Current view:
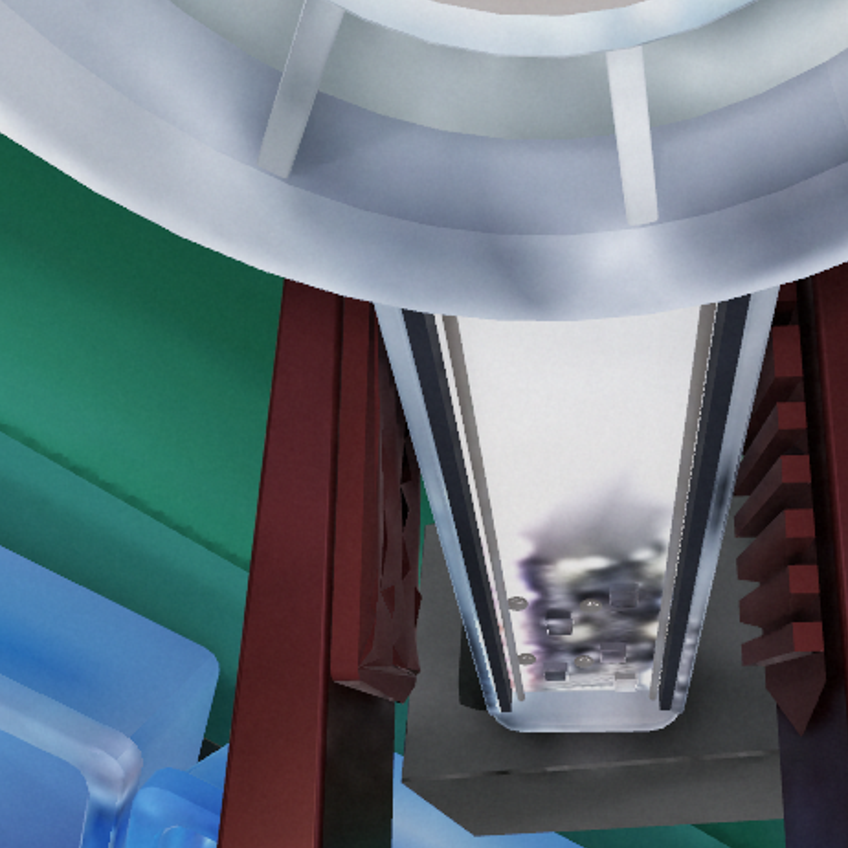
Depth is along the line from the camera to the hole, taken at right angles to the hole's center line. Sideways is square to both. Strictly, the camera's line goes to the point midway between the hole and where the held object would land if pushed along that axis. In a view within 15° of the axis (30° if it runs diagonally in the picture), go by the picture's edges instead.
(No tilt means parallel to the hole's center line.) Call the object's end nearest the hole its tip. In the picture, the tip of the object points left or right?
left
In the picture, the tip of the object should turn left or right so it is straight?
right
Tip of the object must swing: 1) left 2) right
2
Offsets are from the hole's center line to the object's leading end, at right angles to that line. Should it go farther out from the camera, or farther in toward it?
Farther out from the camera, 11.3 mm.
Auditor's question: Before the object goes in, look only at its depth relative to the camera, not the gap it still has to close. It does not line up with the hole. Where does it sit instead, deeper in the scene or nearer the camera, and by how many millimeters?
Nearer the camera, 11.3 mm
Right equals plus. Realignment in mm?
-4.3 mm
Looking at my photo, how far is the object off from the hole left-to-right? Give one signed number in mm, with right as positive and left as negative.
+4.3 mm
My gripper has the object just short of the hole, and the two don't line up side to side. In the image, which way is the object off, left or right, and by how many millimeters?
Right, 4.3 mm
